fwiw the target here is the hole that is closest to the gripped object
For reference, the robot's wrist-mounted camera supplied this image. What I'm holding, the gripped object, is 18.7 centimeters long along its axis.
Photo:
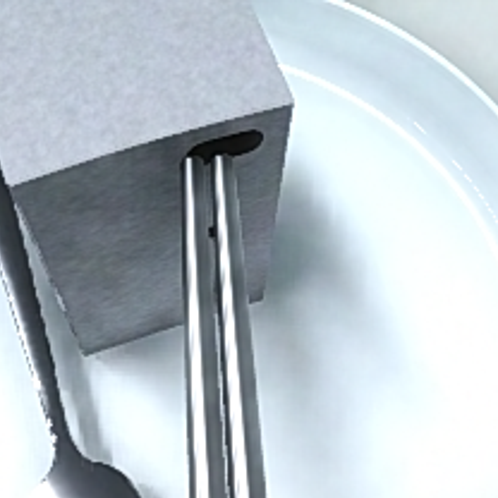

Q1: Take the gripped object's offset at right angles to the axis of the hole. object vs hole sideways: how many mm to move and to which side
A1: 3 mm, right

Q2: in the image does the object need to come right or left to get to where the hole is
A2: right

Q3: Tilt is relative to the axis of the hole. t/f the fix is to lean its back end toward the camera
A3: false

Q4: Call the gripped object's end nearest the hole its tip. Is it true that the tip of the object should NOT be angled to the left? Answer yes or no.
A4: no

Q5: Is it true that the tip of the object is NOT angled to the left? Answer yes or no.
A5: yes

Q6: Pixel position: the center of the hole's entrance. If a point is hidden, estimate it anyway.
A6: x=224, y=148

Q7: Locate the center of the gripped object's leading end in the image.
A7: x=207, y=158

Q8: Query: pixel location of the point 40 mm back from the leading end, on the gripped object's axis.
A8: x=224, y=436

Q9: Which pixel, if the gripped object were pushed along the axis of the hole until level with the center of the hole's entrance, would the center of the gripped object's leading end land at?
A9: x=203, y=148

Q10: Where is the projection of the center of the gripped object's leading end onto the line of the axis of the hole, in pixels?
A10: x=228, y=157

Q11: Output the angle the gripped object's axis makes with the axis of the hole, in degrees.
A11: 15°
